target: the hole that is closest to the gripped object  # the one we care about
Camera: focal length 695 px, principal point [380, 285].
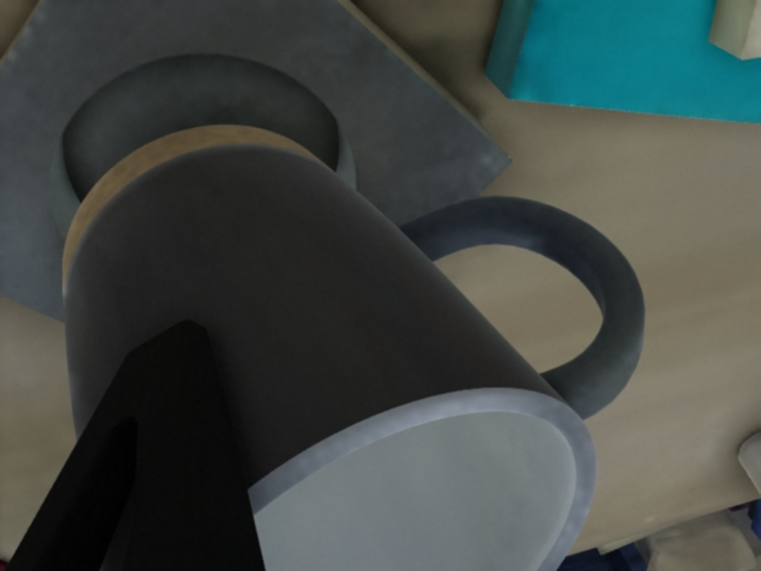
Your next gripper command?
Tilt the gripped object's rear end 11° left and 2° away from the camera, pivoting on its leading end. Shift the gripped object 10.5 mm towards the camera. Then push it straight in.
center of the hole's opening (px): [211, 201]
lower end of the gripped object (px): [215, 258]
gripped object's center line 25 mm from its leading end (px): [241, 312]
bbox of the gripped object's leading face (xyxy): [61, 122, 345, 369]
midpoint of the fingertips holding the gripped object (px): [342, 419]
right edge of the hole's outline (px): [357, 193]
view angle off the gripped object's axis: 34°
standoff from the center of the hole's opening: 11.6 mm
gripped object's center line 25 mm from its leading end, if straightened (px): [220, 318]
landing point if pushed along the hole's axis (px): [213, 234]
